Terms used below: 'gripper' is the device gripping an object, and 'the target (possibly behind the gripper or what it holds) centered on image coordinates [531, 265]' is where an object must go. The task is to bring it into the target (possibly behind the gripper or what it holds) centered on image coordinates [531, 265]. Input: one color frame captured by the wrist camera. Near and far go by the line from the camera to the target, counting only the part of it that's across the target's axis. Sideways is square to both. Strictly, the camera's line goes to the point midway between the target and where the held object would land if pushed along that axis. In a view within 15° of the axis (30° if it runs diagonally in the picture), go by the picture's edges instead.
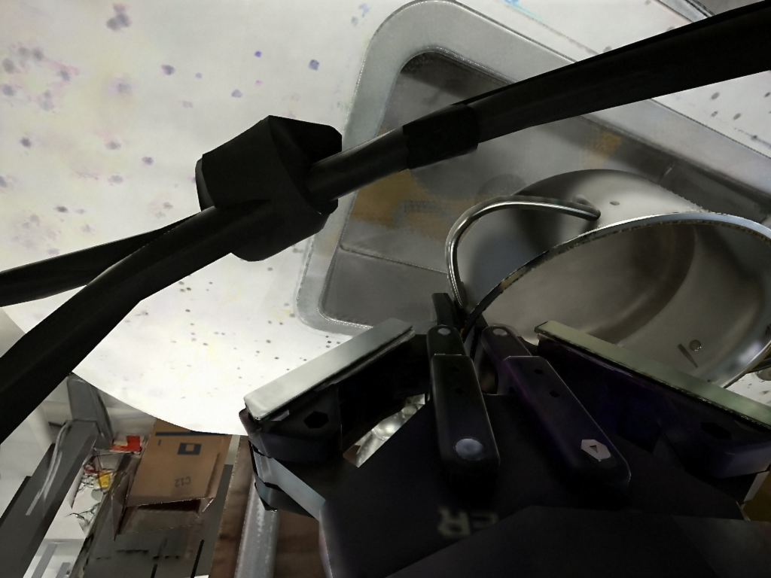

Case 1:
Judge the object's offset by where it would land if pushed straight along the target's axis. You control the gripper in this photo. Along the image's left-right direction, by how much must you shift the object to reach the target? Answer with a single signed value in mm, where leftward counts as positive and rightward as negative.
+8 mm

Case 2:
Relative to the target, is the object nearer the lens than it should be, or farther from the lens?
Nearer

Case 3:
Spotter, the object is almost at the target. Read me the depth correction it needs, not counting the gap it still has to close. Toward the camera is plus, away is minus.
-7 mm

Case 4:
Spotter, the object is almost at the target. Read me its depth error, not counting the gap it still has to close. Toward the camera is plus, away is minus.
+7 mm

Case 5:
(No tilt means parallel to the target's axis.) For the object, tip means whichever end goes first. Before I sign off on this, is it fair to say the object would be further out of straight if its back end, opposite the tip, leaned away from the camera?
No

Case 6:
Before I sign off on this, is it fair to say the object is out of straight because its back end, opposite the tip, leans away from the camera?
No
